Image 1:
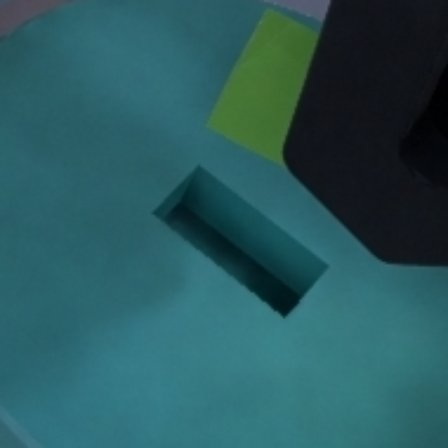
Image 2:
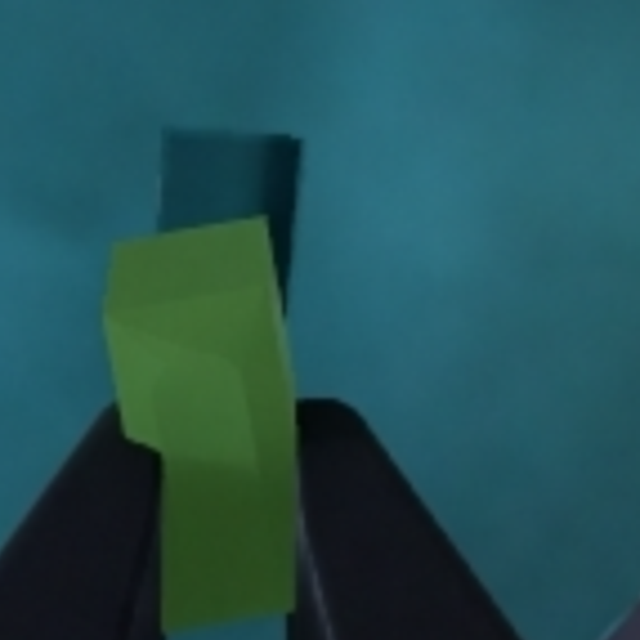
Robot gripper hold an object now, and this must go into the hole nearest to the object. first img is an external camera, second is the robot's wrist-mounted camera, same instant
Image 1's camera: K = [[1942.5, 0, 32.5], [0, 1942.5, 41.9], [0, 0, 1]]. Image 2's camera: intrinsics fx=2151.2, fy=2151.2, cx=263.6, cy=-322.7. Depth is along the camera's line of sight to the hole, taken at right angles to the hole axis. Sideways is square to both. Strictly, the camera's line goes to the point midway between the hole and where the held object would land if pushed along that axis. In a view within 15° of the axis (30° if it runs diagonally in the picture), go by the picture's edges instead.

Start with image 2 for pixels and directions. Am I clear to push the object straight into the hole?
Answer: Not yet. Roll the object 15° clockwise, as seen from its tail end. Then push it straight in.
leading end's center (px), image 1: (296, 137)
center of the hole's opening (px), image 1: (240, 239)
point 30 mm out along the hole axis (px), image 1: (345, 60)
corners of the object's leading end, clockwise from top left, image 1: (233, 68), (385, 147), (361, 207), (205, 126)
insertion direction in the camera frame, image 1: [-0.23, 0.61, 0.76]
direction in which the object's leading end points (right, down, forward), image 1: [-0.25, 0.60, 0.76]
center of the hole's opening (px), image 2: (223, 268)
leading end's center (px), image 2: (216, 377)
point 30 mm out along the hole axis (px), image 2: (213, 486)
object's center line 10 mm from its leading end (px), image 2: (214, 464)
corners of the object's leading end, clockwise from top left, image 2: (113, 242), (265, 215), (318, 510), (168, 536)
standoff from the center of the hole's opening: 17.8 mm
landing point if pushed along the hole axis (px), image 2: (222, 262)
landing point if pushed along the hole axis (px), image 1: (237, 238)
